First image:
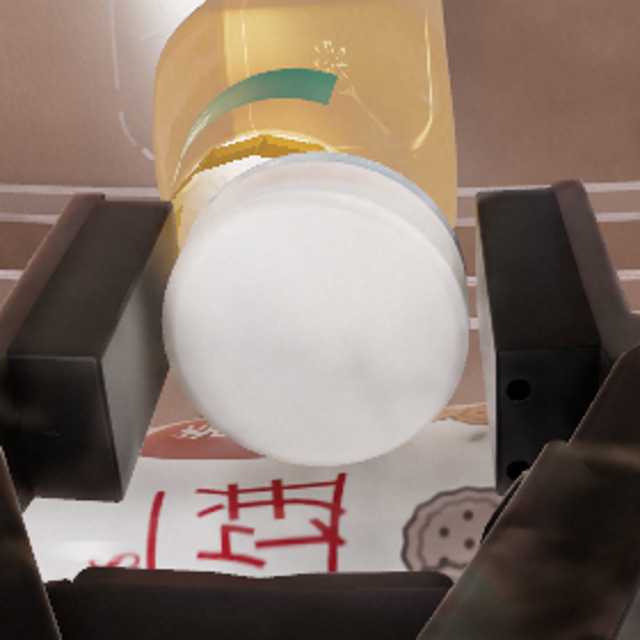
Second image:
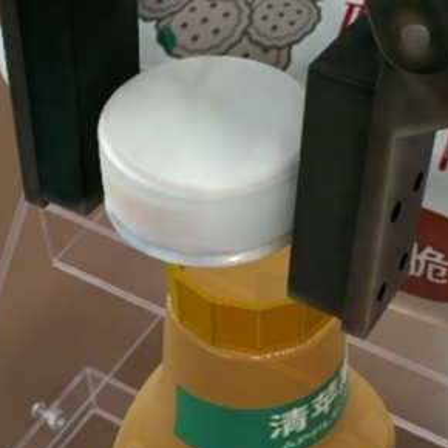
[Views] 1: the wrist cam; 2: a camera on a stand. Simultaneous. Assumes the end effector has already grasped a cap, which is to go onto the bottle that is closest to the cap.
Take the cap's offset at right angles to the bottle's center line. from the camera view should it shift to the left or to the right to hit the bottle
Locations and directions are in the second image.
to the right
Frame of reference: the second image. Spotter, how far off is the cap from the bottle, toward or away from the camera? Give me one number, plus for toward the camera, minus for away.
-4.6 mm
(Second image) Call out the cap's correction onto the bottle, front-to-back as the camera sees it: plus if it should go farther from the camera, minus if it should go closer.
-4.6 mm
